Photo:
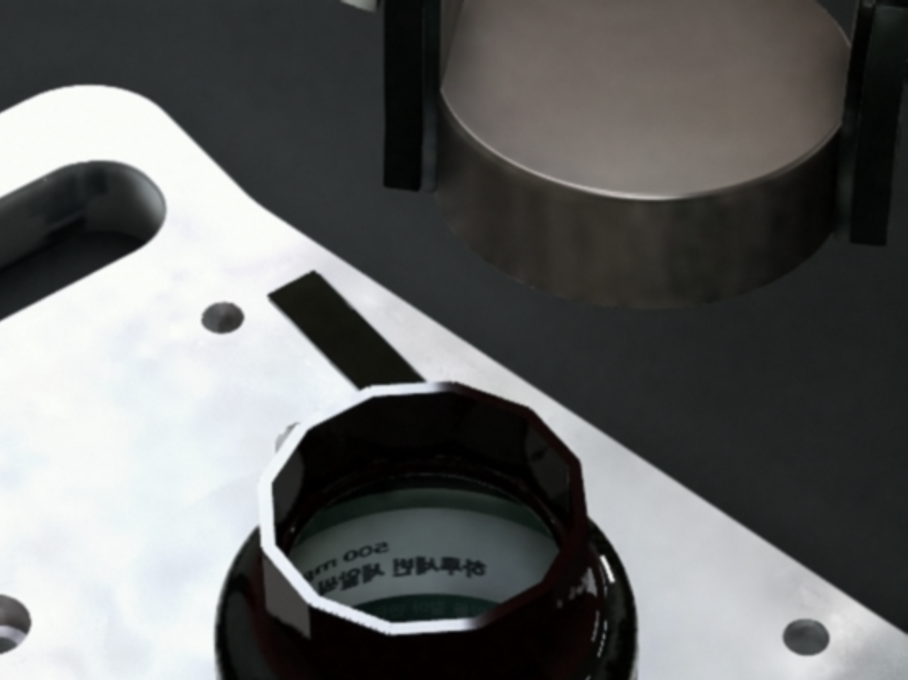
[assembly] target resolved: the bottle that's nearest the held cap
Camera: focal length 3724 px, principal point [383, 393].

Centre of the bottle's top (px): [422, 503]
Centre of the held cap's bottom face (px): [638, 175]
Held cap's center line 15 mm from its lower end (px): [643, 83]
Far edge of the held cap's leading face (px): [634, 51]
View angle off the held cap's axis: 52°
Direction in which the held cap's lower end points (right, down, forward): [0.00, 0.75, 0.67]
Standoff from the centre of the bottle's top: 64.7 mm
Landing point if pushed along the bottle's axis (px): [626, 495]
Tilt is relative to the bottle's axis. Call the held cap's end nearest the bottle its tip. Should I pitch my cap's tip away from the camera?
Yes.
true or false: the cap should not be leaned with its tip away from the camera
false
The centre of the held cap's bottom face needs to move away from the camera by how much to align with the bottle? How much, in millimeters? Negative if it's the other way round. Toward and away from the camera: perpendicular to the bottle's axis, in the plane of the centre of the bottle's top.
-1.9
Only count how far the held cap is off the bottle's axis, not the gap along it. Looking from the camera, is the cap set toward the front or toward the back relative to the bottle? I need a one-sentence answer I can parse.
It is set toward the back.
